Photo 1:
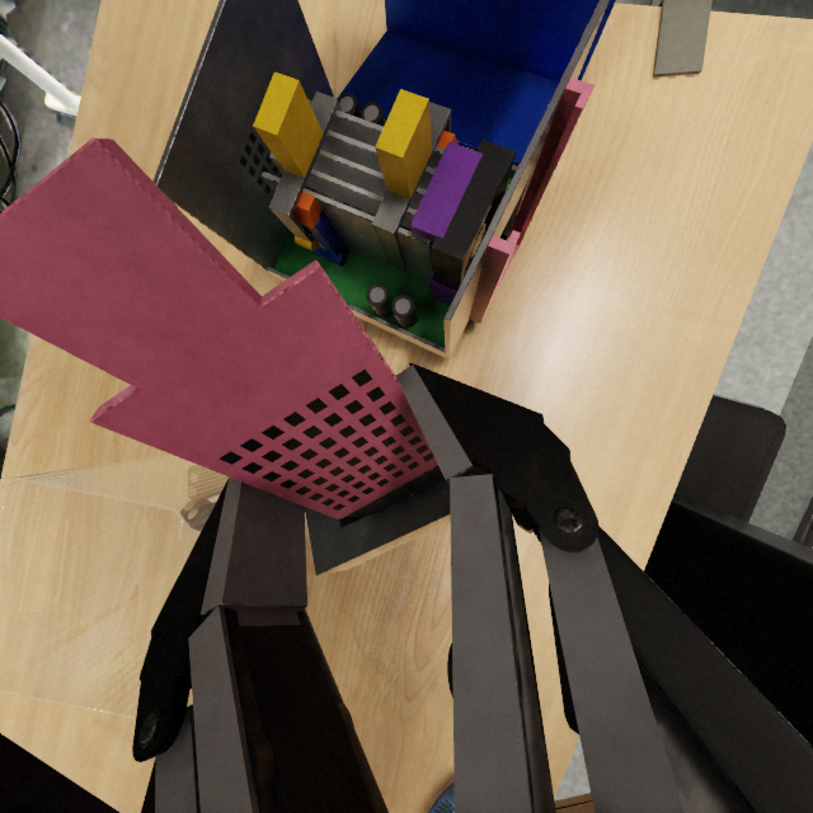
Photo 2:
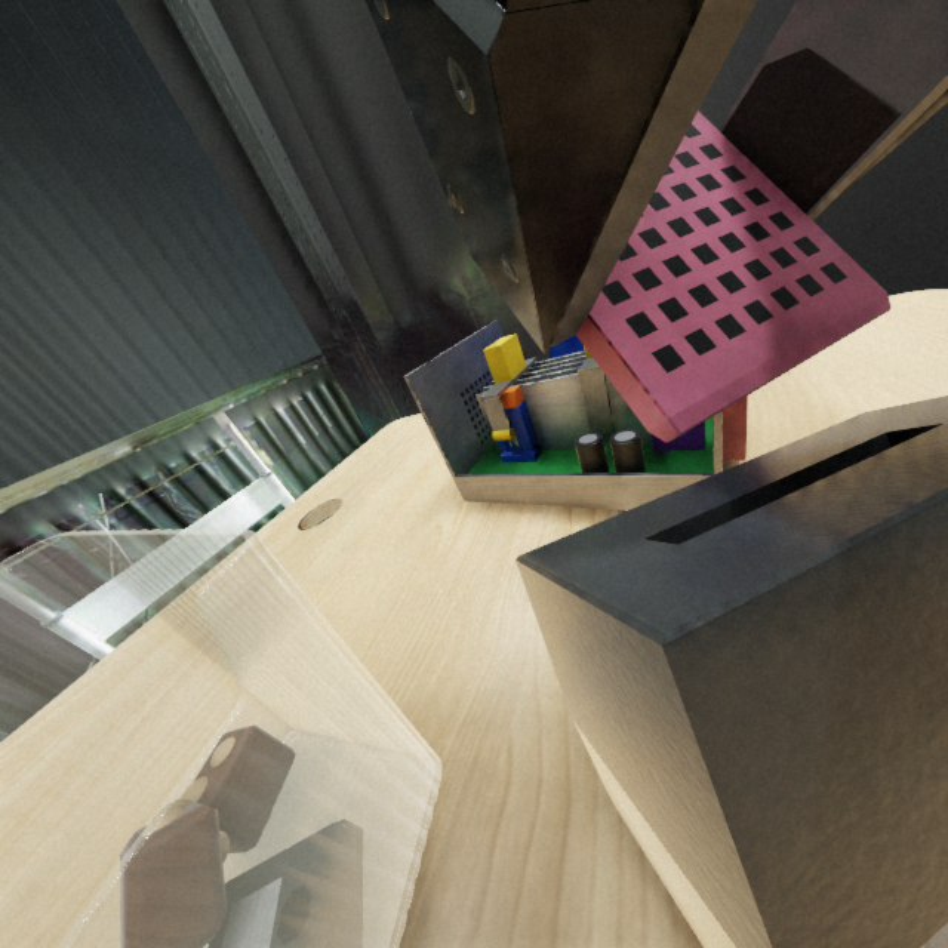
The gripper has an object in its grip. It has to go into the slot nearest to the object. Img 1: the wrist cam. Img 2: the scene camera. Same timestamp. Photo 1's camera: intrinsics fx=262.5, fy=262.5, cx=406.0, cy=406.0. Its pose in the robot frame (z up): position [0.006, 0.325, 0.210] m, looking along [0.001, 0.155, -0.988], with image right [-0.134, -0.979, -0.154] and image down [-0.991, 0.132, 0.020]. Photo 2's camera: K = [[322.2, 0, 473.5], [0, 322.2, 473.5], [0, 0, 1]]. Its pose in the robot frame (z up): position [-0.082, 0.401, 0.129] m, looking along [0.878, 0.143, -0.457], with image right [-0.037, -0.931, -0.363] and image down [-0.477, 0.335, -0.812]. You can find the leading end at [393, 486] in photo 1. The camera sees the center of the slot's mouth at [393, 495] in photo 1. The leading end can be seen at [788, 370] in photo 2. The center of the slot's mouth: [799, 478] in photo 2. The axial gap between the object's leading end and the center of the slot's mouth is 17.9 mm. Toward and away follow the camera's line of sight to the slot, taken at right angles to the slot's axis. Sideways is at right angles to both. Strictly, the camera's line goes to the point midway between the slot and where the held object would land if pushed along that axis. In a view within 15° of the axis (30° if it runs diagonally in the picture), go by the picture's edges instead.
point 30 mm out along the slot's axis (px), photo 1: [374, 483]

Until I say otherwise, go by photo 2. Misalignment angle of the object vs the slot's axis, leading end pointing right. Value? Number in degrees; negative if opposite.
15

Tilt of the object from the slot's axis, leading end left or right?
right
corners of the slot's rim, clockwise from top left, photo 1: [337, 513], [443, 464], [449, 477], [341, 527]
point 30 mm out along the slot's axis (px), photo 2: [737, 313]
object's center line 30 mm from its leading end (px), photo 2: [677, 247]

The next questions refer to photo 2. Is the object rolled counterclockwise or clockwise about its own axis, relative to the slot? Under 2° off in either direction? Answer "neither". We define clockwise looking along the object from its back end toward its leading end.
neither
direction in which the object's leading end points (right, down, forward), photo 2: [0.50, 0.84, -0.20]
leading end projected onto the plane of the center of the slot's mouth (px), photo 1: [402, 493]
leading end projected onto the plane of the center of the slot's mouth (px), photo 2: [826, 469]

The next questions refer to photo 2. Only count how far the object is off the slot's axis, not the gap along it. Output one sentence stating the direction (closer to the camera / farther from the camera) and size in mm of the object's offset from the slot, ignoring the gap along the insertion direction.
The object is 3.4 mm farther from the camera.

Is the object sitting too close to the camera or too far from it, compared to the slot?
Too far
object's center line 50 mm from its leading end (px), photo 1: [318, 430]

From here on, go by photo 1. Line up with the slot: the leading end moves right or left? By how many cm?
left, 0.47 cm
